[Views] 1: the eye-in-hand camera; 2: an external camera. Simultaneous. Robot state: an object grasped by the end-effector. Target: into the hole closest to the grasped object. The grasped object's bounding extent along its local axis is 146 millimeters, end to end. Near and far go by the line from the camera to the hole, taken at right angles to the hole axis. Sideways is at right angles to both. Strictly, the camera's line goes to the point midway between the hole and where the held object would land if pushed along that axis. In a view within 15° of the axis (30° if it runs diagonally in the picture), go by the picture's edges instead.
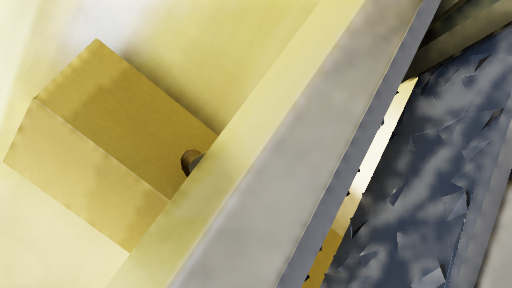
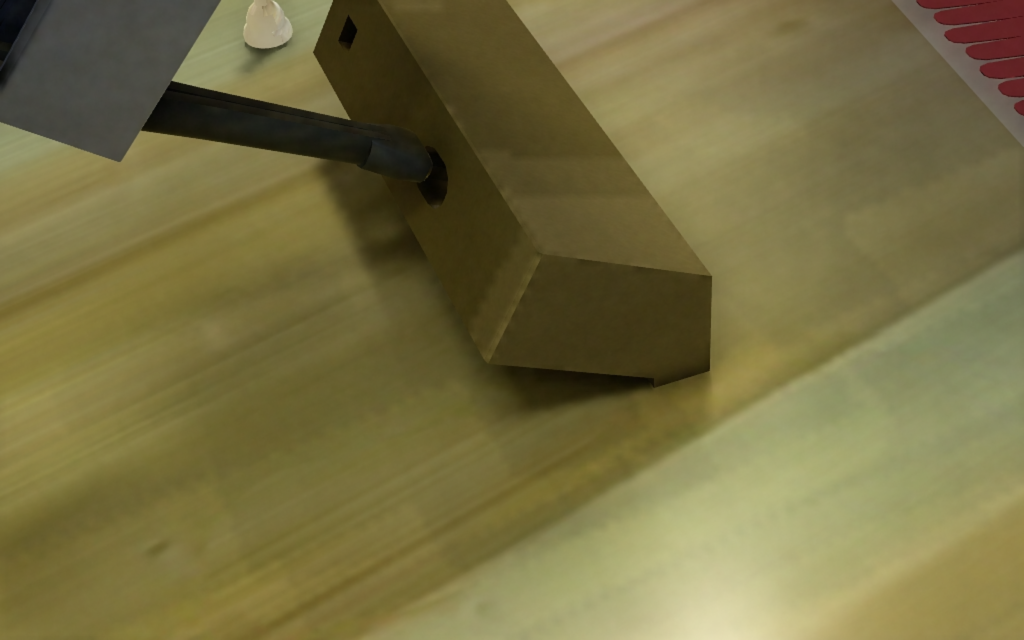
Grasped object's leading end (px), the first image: (209, 181)
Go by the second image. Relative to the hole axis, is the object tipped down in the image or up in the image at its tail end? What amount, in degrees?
Up, 1°
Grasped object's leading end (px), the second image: (422, 157)
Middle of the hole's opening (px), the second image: (431, 176)
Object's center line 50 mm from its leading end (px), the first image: (345, 82)
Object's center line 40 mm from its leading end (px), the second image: (223, 121)
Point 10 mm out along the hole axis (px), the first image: (225, 158)
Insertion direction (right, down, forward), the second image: [0.84, 0.09, 0.53]
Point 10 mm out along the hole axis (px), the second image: (384, 168)
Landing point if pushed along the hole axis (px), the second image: (435, 159)
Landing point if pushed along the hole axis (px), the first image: (203, 185)
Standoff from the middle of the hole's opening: 3 mm
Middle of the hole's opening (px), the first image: (206, 173)
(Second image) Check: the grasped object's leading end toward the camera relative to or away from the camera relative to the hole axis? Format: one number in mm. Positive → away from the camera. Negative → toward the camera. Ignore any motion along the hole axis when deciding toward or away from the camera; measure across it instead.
-1
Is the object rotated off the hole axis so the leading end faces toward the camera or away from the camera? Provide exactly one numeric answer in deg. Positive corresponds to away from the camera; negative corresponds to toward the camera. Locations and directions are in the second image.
1
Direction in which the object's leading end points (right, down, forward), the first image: [-0.52, 0.39, 0.76]
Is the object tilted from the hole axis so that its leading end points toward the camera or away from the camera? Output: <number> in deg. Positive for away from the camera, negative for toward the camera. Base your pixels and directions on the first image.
1
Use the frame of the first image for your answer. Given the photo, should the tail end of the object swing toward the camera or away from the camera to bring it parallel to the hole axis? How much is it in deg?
Away, 1°
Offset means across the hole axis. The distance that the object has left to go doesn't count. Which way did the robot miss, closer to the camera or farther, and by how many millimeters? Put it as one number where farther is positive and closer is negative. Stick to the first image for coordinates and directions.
-3 mm
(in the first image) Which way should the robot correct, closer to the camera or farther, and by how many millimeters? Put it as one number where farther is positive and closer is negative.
+3 mm
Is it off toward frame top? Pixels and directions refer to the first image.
No
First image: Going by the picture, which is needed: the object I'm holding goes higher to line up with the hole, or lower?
higher
